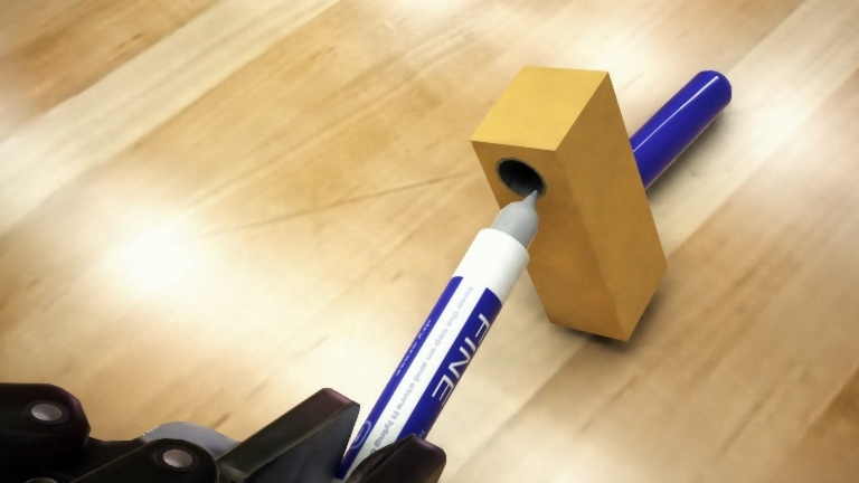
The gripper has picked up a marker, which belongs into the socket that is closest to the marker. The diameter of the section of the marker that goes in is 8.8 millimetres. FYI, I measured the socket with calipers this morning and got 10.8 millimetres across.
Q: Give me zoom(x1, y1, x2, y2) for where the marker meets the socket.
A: zoom(440, 130, 640, 330)
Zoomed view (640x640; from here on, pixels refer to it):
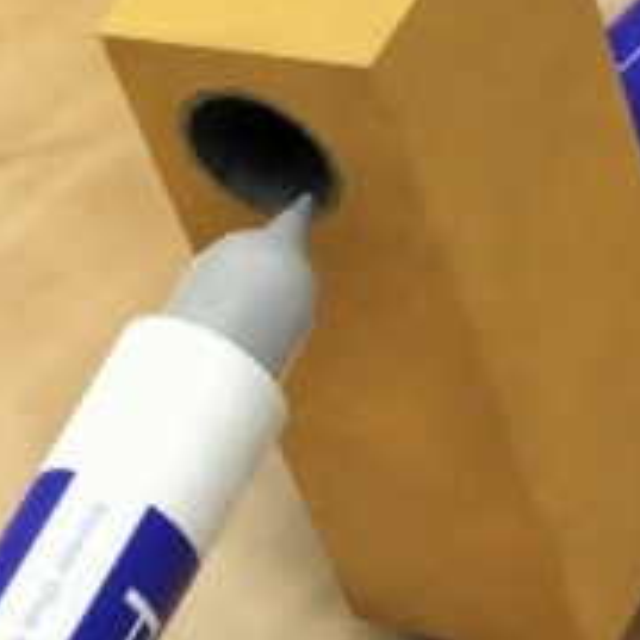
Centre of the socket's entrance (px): (259, 156)
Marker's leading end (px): (309, 198)
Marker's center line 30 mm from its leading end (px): (92, 565)
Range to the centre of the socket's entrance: 21.9 cm
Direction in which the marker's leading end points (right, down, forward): [0.49, -0.77, 0.40]
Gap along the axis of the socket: 2 mm
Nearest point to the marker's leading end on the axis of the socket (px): (247, 173)
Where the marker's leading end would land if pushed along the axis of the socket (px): (321, 180)

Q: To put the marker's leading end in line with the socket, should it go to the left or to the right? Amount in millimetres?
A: Left, 4 mm

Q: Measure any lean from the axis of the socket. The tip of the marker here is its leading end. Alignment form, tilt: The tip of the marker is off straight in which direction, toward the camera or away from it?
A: The tip is off straight by 5° toward the camera.

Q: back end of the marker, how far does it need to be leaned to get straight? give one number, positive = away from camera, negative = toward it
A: -5°

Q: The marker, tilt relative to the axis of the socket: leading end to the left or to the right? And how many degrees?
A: Left, 3°

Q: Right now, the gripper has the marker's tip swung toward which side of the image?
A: Left

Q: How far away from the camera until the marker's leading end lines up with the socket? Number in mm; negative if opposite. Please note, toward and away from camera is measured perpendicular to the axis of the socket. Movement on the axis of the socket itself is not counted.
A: 2

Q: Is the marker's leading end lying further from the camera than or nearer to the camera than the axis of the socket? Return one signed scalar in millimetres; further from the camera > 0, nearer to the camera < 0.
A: -2
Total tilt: 6°
